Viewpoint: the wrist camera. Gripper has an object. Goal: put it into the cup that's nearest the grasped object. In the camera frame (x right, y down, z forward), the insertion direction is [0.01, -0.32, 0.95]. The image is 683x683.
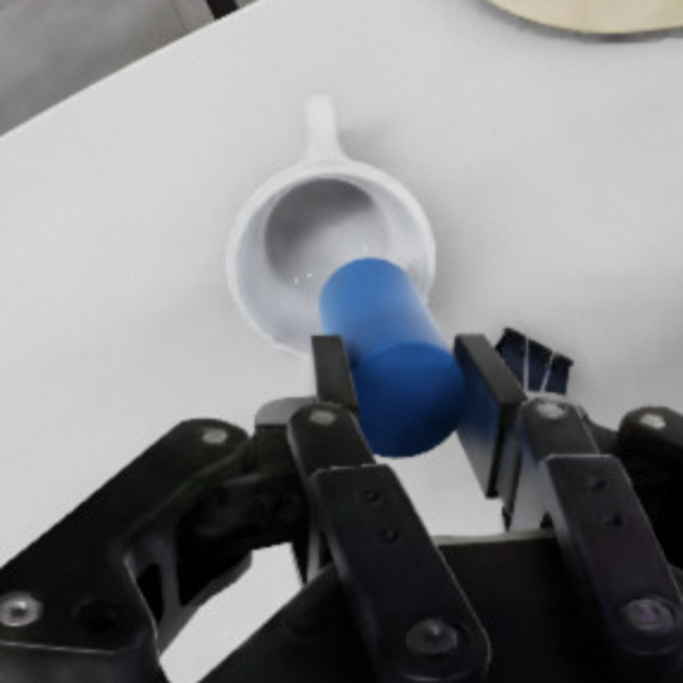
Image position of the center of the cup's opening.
[333, 270]
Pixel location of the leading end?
[368, 304]
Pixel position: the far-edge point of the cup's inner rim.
[360, 353]
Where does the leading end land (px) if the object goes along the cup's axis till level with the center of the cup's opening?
[366, 298]
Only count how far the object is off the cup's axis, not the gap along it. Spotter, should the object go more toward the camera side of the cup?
Yes
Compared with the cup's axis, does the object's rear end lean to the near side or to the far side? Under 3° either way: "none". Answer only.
none
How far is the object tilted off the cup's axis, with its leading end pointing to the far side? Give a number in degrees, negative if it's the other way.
-1
